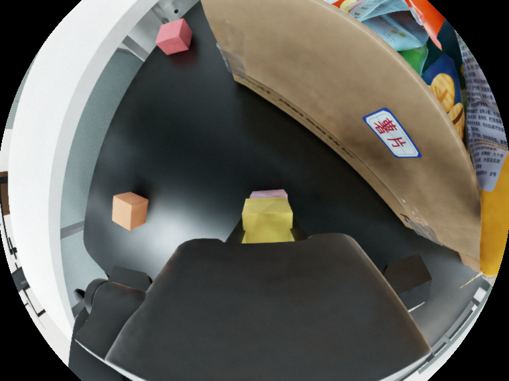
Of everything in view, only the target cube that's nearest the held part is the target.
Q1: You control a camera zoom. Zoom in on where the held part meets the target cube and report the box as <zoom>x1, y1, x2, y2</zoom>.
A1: <zoom>210, 170, 310, 270</zoom>
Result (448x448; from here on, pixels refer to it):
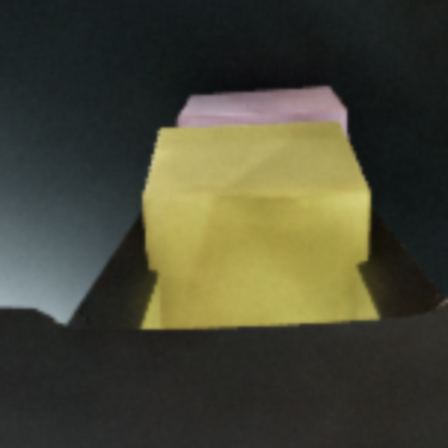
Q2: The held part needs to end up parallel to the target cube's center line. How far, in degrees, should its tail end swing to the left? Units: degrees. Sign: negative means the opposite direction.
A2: 1
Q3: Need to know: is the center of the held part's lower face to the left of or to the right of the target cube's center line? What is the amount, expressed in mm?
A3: Left, 3 mm
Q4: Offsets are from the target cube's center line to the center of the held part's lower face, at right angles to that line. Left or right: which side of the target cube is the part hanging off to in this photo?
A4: left
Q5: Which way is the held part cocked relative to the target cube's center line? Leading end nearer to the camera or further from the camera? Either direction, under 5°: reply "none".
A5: Nearer
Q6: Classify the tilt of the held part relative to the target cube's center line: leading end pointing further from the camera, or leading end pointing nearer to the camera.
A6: Nearer
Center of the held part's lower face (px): (253, 205)
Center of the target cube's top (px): (267, 196)
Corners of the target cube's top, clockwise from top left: (175, 117), (347, 105), (353, 270), (189, 280)
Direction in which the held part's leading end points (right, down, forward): [0.04, -0.27, 0.96]
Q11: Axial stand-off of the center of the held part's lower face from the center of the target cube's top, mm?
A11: Unclear from nearly end-on: roughly 2 to 19 mm. A look from the side would settle it.
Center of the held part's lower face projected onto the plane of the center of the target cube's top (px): (253, 198)
